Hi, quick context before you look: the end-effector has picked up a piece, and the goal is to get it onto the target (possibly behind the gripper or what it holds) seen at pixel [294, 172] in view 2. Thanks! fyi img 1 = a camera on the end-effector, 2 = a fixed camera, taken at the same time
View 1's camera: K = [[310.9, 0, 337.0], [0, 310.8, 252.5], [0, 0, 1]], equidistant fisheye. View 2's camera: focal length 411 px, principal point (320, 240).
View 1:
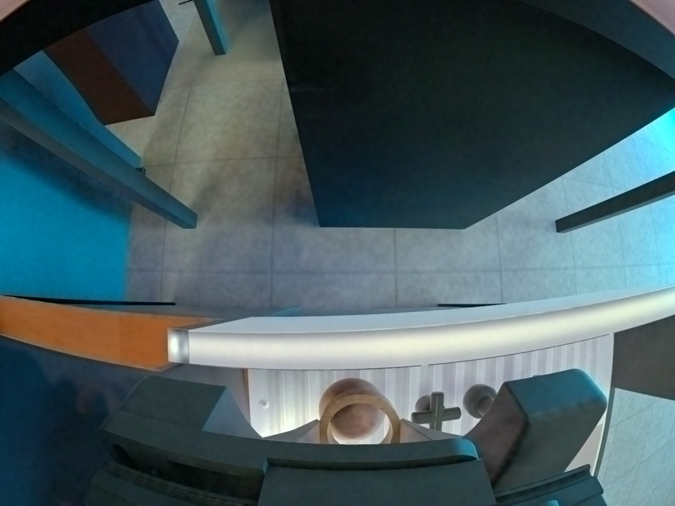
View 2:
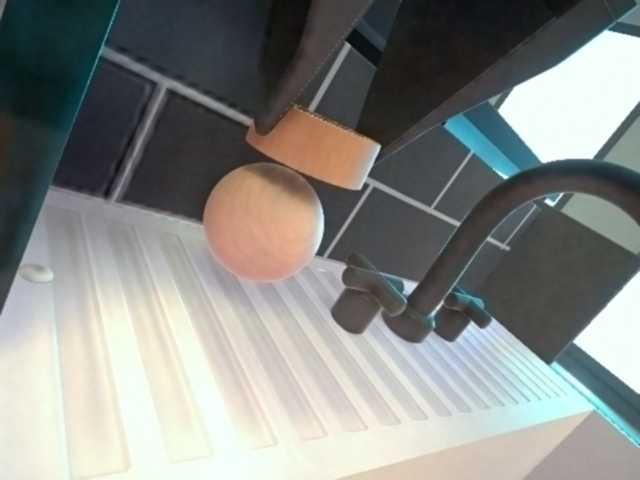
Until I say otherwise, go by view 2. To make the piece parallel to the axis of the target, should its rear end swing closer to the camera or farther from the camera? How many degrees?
0.5 deg closer
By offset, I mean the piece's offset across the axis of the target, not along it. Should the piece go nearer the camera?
Yes
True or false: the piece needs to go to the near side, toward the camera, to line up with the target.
True
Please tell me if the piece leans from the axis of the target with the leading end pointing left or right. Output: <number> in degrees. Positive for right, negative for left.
+7.9
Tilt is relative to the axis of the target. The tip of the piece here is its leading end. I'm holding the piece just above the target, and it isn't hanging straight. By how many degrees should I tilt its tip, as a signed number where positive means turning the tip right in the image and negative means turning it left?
-7.9°
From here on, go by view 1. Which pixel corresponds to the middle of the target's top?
(355, 421)
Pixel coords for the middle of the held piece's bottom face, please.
(359, 424)
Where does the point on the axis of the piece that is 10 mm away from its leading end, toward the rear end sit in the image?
(359, 429)
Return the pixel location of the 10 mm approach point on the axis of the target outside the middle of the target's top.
(357, 428)
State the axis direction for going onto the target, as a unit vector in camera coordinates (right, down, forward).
[-0.04, 0.15, 0.99]
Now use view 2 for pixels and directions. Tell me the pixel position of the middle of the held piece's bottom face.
(304, 162)
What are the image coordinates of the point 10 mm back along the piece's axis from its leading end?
(316, 134)
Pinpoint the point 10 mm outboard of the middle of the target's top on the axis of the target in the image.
(309, 146)
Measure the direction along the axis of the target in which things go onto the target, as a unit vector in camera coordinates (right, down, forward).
[-0.52, 0.81, 0.28]
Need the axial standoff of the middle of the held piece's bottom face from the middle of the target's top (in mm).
4.4
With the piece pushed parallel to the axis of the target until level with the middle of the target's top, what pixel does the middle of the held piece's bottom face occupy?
(297, 174)
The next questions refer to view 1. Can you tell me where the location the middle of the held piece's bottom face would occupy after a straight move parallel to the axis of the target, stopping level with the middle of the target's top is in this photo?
(358, 421)
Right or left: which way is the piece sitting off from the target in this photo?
right
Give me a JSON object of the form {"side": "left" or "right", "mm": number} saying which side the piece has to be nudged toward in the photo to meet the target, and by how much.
{"side": "left", "mm": 1.8}
